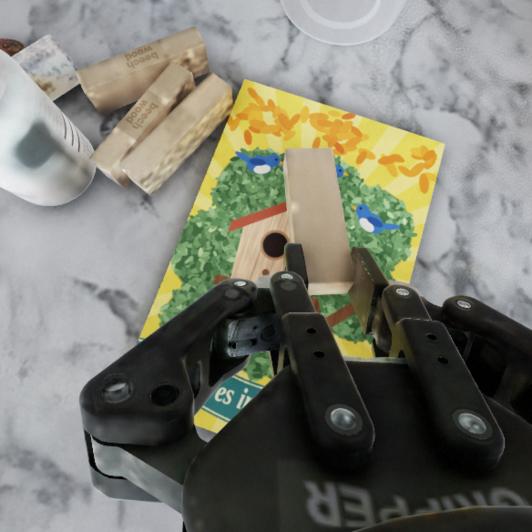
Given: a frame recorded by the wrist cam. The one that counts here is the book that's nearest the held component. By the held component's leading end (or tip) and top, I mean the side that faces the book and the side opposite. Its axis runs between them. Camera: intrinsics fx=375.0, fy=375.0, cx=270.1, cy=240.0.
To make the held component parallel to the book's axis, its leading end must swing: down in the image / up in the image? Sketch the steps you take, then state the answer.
Leading end at (312, 225)
10 mm back along its center line: (315, 214)
If it were straight, that would be at (315, 219)
The difference has a component of 5.1 px up in the image
At about 2.0 px/mm, that's 5.1 / 2.0 = 2.6 mm
Its top leans asin(2.6 / 10) = 15° that way, so its leading end points down in the image
Answer: Up
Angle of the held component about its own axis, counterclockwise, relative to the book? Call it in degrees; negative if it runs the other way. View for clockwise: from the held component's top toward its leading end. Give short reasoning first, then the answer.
Across its leading end, its midline runs from (288, 225) to (335, 224)
Matched to the book, that would run from (289, 217) to (335, 232)
So it's rolled about 22° counterclockwise
Answer: +22
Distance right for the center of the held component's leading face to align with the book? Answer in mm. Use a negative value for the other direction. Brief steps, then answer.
Leading end at (312, 225), book at (294, 258)
Gap along the axis ≈ 22.5 mm
Pushed straight on, it lands at (306, 235)
Its miss has a component of 12.0 px right
Scale that way ≈ 1.77 px/mm
Offset = 12.0 / 1.77 = 6.8 mm
Answer: -6.8
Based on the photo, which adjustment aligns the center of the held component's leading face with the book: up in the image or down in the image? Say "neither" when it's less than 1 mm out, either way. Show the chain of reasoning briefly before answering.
Leading end at (312, 225), book at (294, 258)
Gap along the axis ≈ 22.5 mm
Pushed straight on, it lands at (306, 235)
Its miss has a component of 23.8 px up in the image
Scale that way ≈ 1.75 px/mm
Offset = 23.8 / 1.75 = 13.6 mm
Answer: Down
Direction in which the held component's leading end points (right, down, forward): [-0.07, 0.46, 0.89]
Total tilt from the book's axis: 15 degrees
